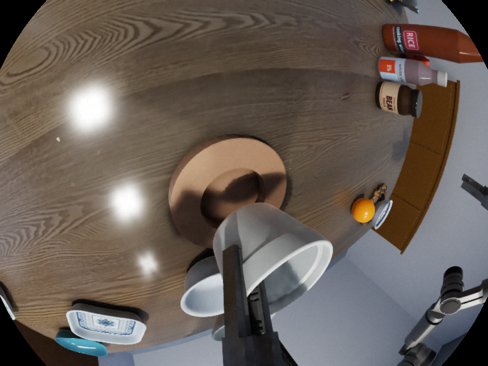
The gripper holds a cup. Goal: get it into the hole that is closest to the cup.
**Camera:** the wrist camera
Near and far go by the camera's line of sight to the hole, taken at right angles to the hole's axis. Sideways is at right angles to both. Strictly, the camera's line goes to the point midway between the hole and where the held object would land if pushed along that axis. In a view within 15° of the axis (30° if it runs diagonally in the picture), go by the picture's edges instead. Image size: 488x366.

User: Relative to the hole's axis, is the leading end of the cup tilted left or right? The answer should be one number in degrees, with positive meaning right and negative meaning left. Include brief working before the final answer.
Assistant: Leading end at (248, 234)
50 mm back along its center line: (278, 272)
If it were straight, that would be at (277, 273)
The difference has a component of 1.5 px right
At about 1.31 px/mm, that's 1.5 / 1.31 = 1.1 mm
Its back end leans asin(1.1 / 50) = 1° that way, so its leading end points left
Final answer: -1
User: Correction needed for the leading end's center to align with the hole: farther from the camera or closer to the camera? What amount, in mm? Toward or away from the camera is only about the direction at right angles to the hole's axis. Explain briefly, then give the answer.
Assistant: Leading end at (248, 234), hole at (235, 201)
Gap along the axis ≈ 41.3 mm
Pushed straight in, it lands at (230, 210)
Its miss has a component of 4.4 px farther from the camera
Scale that way ≈ 0.7 px/mm
Offset = 4.4 / 0.7 = 6.3 mm
Final answer: closer, 6.3 mm
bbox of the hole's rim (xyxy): [200, 168, 265, 230]
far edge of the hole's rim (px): (249, 221)
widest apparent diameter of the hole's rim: 72 px
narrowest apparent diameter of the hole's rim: 55 px
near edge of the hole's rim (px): (217, 176)
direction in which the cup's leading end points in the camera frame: [-0.46, -0.41, 0.79]
